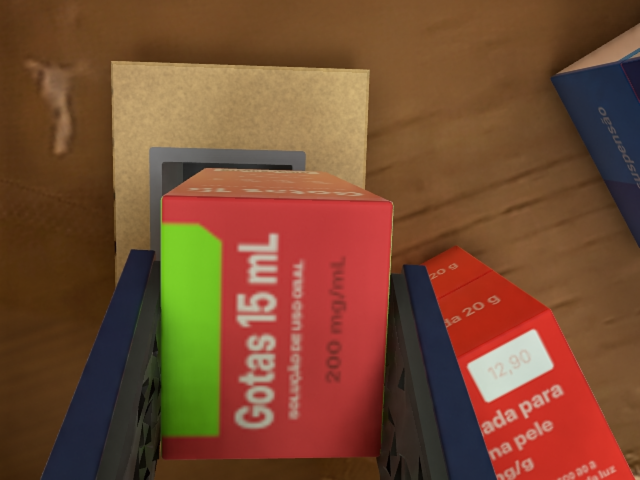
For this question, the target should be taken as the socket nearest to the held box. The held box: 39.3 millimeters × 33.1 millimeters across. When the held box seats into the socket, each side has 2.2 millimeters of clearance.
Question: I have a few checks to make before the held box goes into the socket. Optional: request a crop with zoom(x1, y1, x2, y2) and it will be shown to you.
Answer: zoom(30, 30, 410, 410)
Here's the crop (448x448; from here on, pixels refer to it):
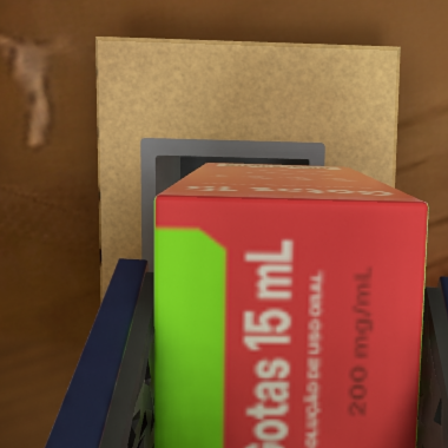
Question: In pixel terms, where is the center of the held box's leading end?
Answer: [276, 249]
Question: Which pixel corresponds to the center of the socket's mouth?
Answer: [232, 245]
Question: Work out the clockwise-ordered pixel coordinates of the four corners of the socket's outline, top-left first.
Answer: [155, 155], [310, 159], [306, 332], [156, 330]
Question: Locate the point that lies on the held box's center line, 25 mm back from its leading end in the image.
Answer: [278, 268]
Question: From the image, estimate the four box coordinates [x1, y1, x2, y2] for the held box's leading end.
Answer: [203, 162, 350, 333]
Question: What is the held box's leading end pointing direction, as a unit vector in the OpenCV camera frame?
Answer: [-0.10, -0.15, 0.98]
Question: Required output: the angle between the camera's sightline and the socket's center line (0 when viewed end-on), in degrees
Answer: 10.4
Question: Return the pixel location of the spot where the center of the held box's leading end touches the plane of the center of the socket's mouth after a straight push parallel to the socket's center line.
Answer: [278, 241]
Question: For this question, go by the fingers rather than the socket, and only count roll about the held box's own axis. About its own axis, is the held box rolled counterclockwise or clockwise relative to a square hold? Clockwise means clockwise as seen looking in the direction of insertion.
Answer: counterclockwise
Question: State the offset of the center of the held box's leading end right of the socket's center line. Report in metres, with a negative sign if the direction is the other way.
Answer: 0.0113
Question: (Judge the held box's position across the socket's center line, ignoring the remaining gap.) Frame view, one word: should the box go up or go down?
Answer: down
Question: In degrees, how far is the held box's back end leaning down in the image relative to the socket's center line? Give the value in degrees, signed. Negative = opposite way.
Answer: -0.6
